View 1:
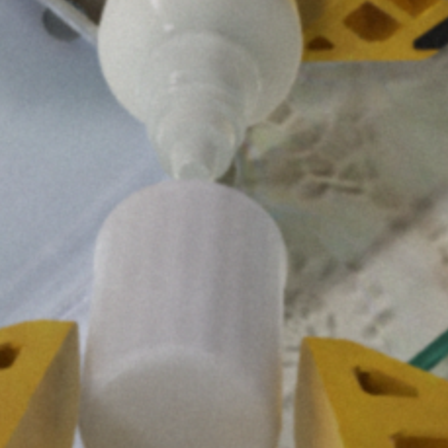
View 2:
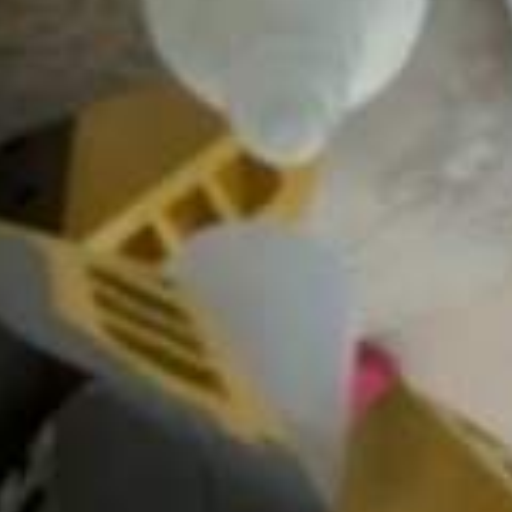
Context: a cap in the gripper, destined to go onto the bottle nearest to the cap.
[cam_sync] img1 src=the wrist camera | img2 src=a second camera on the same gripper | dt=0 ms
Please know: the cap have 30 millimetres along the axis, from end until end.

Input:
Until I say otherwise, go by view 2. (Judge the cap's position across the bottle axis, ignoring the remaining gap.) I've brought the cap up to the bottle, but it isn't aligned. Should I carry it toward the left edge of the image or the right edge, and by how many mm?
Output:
The right edge, 3 mm
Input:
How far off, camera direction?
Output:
5 mm too far from the camera.
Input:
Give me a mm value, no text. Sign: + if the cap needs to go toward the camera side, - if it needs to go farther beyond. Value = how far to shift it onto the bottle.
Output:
5
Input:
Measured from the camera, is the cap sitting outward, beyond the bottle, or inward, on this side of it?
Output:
Outward
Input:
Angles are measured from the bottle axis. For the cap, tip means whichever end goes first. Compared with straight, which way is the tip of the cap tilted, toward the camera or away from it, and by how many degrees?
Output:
Toward the camera, 3.9°
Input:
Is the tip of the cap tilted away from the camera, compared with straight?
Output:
No
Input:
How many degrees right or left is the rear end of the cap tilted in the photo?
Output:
2.1° left.
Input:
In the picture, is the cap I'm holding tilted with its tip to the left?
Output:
No
